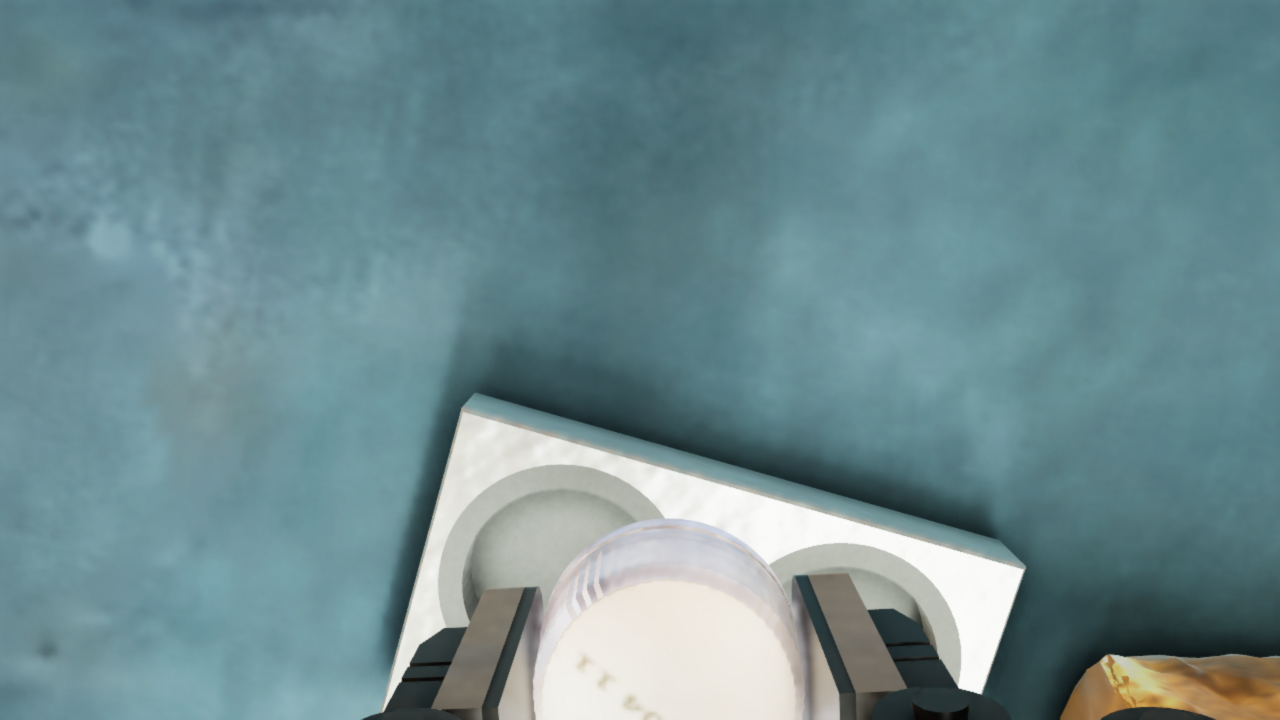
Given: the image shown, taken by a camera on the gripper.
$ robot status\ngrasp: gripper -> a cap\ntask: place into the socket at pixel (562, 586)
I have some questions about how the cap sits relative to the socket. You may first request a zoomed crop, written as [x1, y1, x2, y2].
[330, 20, 1030, 720]
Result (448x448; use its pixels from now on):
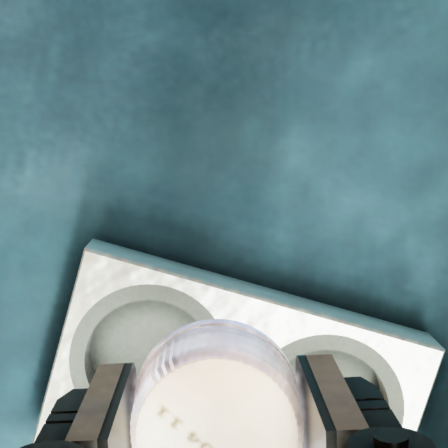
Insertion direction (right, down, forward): [0.01, -0.14, 0.99]
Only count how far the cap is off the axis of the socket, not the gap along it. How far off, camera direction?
9.3 mm too close to the camera.
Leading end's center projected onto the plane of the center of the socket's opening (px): (213,333)
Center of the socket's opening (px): (148,362)
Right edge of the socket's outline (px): (212,368)
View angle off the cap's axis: 22°
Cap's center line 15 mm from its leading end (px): (217,428)
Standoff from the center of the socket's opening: 43.6 mm
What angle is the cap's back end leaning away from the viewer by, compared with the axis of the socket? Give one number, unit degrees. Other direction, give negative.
0
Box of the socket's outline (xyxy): [84, 299, 212, 423]
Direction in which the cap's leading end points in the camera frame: [0.01, -0.14, 0.99]
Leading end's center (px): (216,397)
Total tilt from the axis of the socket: 0°
